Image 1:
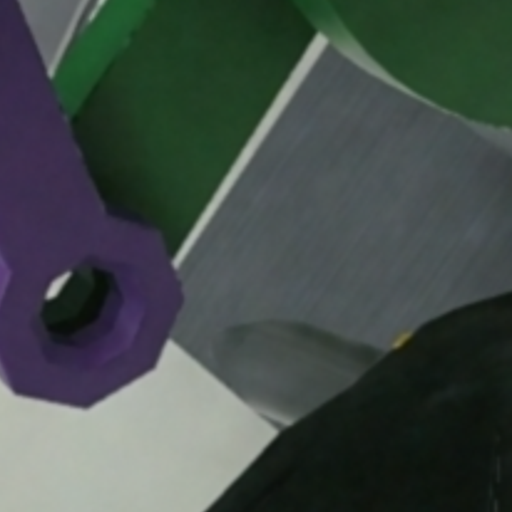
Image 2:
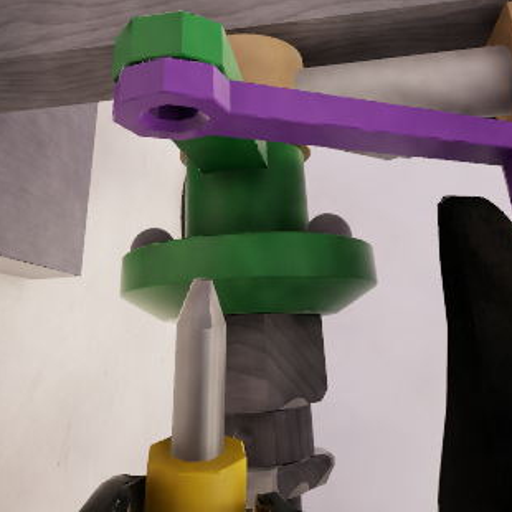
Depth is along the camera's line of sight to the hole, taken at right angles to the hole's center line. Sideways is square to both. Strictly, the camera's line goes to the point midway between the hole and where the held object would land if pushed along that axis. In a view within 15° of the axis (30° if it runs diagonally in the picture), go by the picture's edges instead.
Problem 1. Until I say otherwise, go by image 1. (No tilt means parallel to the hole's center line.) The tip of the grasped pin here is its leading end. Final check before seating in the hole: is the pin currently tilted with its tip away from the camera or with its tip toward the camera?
It is tilted with its tip 3° toward the camera.
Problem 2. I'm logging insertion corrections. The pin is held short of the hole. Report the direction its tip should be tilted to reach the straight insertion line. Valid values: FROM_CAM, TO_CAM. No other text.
FROM_CAM
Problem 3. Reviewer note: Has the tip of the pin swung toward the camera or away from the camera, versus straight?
The tip has swung 3° toward the camera.
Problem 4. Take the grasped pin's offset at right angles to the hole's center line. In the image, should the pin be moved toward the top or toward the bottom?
Bottom
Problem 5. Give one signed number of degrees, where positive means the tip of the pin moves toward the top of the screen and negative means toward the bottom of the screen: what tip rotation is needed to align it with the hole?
12
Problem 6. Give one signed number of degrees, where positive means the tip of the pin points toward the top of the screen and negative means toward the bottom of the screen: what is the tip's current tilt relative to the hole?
-12
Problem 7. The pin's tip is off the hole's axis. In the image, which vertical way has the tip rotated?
Down
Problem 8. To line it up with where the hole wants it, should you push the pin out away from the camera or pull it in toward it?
Push out
